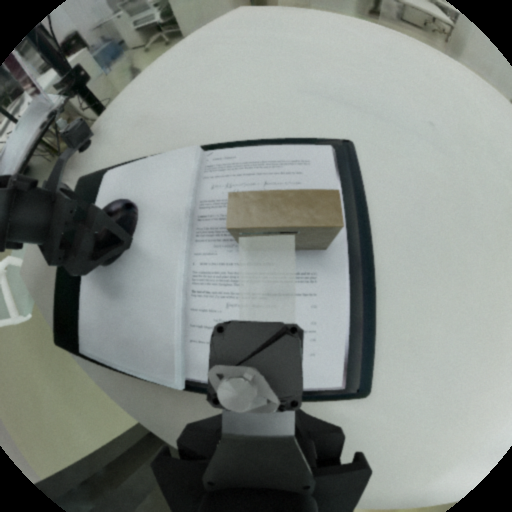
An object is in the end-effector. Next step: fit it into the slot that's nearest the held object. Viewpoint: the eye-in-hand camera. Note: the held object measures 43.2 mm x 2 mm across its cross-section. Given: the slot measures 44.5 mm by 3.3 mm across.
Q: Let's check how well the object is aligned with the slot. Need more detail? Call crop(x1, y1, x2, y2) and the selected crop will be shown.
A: crop(200, 200, 330, 330)
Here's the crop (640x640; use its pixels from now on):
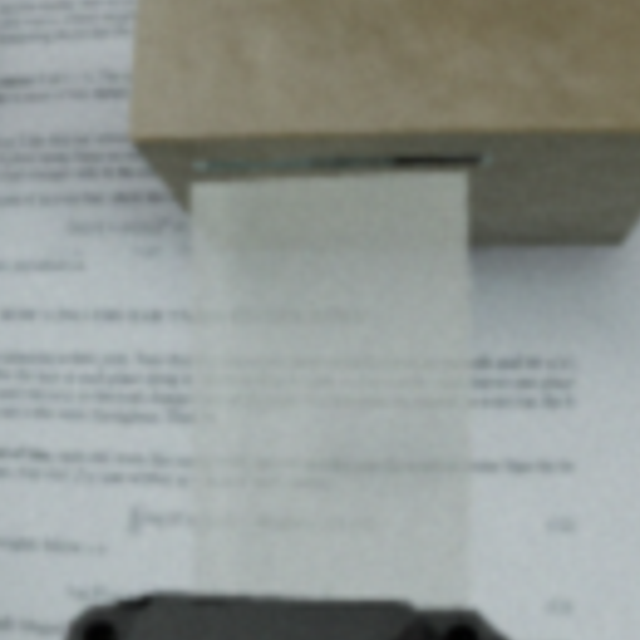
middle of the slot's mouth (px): (341, 162)
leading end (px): (325, 178)
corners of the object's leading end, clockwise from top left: (190, 183), (465, 171), (465, 173), (194, 185)
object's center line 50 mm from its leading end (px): (329, 502)
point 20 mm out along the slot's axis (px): (341, 284)
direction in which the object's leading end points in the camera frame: [-0.01, -1.00, 0.07]
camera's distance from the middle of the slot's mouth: 17.4 cm
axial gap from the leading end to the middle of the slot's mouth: 4.2 mm
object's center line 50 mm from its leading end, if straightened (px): (323, 506)
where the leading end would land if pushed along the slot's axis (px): (325, 152)
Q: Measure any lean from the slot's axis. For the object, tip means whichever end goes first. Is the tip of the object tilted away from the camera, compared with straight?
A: No
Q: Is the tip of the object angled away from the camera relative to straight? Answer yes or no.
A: no
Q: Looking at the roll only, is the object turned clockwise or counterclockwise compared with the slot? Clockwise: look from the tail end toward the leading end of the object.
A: counterclockwise
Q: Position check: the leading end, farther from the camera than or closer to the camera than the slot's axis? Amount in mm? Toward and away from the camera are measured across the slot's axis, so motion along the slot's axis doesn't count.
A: Unclear from this view: probably between 10.0 mm closer and 1.0 mm farther. A closer look or another angle would help.
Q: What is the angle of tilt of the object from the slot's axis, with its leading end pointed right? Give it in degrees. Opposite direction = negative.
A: -1
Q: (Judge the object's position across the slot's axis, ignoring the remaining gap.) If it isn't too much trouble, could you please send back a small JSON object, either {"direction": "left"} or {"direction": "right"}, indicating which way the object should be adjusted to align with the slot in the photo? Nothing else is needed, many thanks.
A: {"direction": "right"}
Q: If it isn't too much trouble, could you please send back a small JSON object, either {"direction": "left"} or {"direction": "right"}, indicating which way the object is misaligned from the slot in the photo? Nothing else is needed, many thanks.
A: {"direction": "left"}
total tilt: 8°
